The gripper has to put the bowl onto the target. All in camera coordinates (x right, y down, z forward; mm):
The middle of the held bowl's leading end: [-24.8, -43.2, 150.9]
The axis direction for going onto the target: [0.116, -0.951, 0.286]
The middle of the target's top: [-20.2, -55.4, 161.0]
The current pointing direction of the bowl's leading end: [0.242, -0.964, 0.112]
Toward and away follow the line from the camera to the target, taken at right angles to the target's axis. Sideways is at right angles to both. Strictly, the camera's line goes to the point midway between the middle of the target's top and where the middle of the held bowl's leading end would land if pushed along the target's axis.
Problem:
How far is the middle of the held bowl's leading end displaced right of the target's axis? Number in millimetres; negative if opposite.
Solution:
-4.2

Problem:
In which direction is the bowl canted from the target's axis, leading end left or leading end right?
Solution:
right

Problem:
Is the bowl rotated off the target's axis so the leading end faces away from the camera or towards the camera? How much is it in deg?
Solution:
towards, 11°

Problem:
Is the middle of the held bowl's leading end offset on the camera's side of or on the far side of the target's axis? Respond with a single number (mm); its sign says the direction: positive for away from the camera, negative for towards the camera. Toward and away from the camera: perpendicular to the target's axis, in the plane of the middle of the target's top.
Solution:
-5.4
